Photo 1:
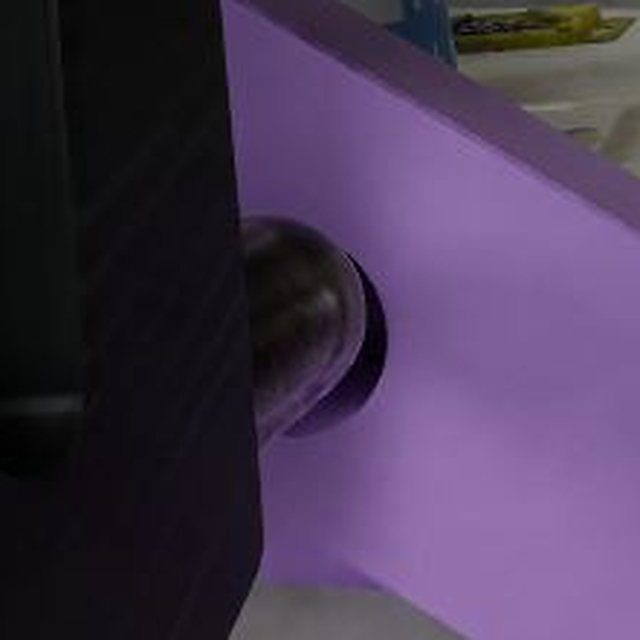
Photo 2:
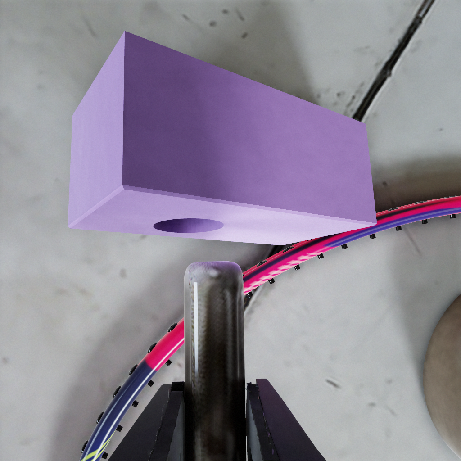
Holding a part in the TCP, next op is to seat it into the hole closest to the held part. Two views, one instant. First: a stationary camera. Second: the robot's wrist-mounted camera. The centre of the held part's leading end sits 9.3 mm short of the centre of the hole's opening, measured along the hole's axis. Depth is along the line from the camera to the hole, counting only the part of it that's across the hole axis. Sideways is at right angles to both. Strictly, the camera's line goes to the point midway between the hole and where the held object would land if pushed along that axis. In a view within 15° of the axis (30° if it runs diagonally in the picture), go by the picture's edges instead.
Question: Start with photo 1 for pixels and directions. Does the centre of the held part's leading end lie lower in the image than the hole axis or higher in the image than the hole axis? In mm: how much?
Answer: 2.4 mm higher
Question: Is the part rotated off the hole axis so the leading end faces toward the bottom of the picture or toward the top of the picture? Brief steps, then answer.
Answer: Leading end at [291, 296]
10 mm back along its center line: [213, 345]
If it were straight, that would be at [212, 325]
The difference has a component of 18.4 px toward the bottom of the picture
At about 16.59 px/mm, that's 18.4 / 16.59 = 1.1 mm
Its back end leans asin(1.1 / 10) = 6° that way, so its leading end points toward the top of the picture
Final answer: up
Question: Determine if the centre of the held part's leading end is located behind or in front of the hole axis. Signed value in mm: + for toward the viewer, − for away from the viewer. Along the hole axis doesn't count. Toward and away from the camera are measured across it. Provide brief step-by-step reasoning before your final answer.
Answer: Photo 1: leading end at [291, 296], hole at [285, 333]
Photo 2: leading end at [213, 261], hole at [189, 226]
Let g be the gap along the axis, d the offset away from photo 1's camera, and s the offset downward in photo 1
s ≈ -2.4 mm
In photo 1 it looks -1.4 mm out along the axis: 0.49 g + 0.87 d + 0.02 s = -1.4
In photo 2 it looks 8.1 mm out along the axis: 0.98 g + 0.08 d + 0.19 s = 8.1
Solving: g = 9.3 mm, d = -6.8 mm
Final answer: 6.8
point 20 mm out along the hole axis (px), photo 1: [127, 403]
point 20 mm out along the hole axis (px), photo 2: [190, 310]
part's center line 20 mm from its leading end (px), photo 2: [214, 351]
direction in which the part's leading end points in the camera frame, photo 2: [-0.02, -1.00, 0.07]
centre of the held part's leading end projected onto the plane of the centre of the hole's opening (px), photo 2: [212, 221]
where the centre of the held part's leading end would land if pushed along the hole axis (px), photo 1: [347, 275]
